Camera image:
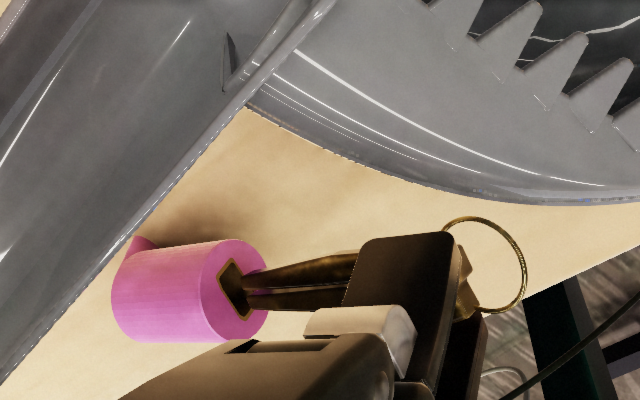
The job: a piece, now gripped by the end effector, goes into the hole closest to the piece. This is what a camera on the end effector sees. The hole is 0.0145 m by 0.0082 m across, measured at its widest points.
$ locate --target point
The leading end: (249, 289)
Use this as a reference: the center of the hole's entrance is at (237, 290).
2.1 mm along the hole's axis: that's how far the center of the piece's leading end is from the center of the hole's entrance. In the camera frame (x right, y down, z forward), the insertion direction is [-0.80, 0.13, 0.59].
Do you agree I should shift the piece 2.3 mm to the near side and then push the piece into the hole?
No. Turn the piece 22° counterclockwise, as seen from its back end. Then make that move, and slide it straight in.
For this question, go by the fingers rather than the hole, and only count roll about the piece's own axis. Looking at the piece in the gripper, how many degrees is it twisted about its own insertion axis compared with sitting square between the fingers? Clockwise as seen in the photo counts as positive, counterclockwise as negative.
27°
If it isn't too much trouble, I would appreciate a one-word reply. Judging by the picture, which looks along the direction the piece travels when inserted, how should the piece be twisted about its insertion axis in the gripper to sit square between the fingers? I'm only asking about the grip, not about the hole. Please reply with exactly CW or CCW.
CCW
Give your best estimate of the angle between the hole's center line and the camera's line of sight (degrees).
46
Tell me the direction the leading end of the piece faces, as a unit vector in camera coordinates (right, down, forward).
[-0.79, 0.12, 0.60]
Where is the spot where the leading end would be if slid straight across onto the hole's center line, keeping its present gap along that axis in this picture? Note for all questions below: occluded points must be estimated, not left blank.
(243, 289)
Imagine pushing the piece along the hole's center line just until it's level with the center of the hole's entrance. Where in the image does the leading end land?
(243, 289)
